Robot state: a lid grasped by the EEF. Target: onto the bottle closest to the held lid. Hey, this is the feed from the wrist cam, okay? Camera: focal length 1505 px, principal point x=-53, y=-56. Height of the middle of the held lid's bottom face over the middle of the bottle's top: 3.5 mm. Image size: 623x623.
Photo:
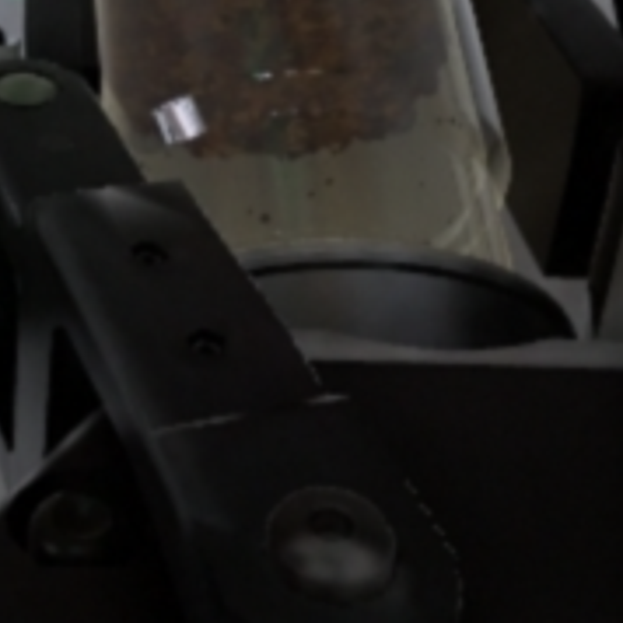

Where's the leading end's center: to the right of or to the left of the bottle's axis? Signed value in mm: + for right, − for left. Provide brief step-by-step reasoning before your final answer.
Leading end at x=316, y=362, bottle at x=310, y=336
Gap along the axis ≈ 3.5 mm
Pushed straight on, it lands at x=311, y=328
Its miss has a component of 2.0 px right
Scale that way ≈ 10.68 px/mm
Offset = 2.0 / 10.68 = 0.2 mm
Final answer: 0.2
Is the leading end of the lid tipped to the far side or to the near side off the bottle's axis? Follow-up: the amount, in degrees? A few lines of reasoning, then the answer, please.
If it were straight, the lid would be seen about 64° from end-on
It's seen about 64° from end-on
Its tail end leans 64 - 64 = 0°
Final answer: 0°
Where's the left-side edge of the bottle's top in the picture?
x=107, y=352
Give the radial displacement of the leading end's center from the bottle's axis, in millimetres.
1.8 mm
